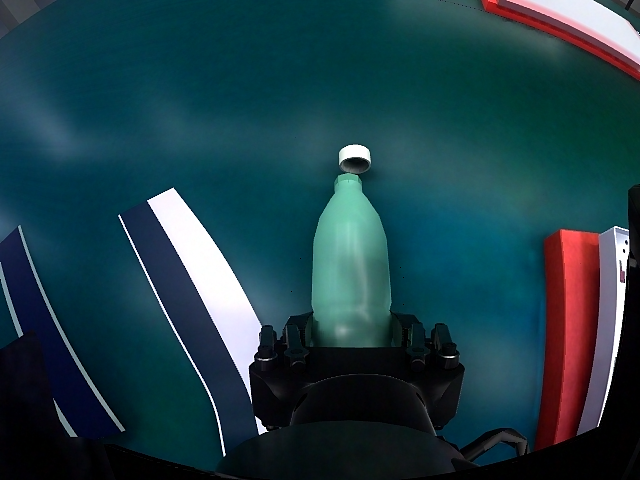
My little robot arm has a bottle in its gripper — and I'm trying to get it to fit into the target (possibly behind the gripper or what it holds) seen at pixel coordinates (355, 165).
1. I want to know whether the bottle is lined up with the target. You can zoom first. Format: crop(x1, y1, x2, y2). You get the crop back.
crop(280, 140, 420, 280)
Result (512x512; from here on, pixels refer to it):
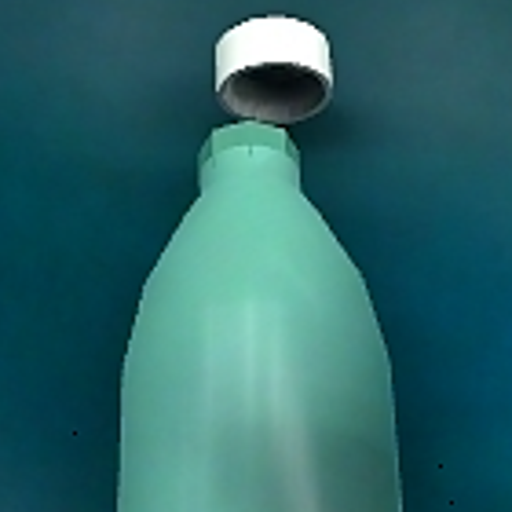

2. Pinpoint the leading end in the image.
[248, 152]

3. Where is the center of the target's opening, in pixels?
[275, 94]

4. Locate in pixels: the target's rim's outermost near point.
[274, 65]

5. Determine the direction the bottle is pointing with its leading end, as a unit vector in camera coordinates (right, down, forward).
[0.02, -0.88, 0.47]

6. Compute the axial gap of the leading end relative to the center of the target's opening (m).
0.018 m

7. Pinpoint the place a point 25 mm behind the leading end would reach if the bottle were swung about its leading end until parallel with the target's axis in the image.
[252, 240]

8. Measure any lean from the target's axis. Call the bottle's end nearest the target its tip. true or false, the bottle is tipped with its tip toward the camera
false

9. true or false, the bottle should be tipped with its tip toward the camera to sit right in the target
true
